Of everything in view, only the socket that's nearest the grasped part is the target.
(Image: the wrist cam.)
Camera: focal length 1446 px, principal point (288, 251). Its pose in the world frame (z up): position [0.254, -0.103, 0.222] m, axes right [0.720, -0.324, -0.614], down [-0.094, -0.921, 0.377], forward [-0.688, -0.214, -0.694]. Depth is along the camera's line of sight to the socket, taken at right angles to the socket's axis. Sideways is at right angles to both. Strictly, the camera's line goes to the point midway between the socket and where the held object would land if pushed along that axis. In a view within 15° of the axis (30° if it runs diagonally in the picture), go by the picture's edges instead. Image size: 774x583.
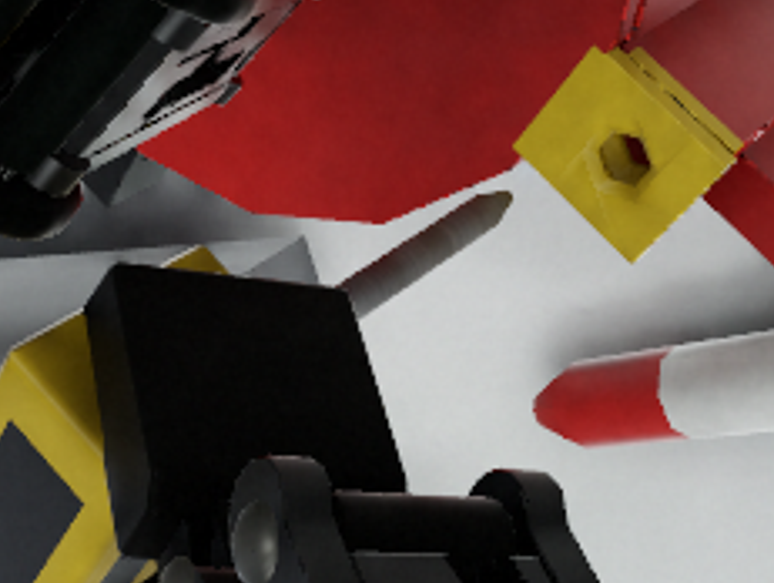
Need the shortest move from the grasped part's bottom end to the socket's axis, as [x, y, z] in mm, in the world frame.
[5.6, -2.1, 0.0]

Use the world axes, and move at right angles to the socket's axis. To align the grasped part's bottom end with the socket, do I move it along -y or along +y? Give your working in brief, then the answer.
Move toward the bottom of the picture ≈ 4.1 mm, along [0.39, -0.92, 0.00]
Move to the far side ≈ -4.3 mm, along [-0.92, -0.39, 0.00]
y: 4.1 × -0.92 + -4.3 × -0.39 = -2.1 mm
Answer: -y

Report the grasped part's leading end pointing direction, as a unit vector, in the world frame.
[-0.01, -0.01, -1.00]

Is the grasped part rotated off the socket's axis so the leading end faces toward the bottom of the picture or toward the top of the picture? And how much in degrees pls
1 degree down

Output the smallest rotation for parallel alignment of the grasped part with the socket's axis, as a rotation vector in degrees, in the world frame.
[1, -1, 0]

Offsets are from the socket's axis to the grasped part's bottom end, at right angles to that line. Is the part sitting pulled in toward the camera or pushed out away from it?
Pushed out away from the camera, 4.3 mm.

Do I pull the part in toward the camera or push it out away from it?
Pull it in toward the camera, 4.3 mm.
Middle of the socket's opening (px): (618, 162)
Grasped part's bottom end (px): (508, 195)
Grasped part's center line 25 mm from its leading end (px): (377, 282)
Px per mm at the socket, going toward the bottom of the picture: 8.9
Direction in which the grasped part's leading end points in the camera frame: [0.61, -0.36, 0.71]
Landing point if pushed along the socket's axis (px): (571, 152)
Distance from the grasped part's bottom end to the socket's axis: 6.0 mm
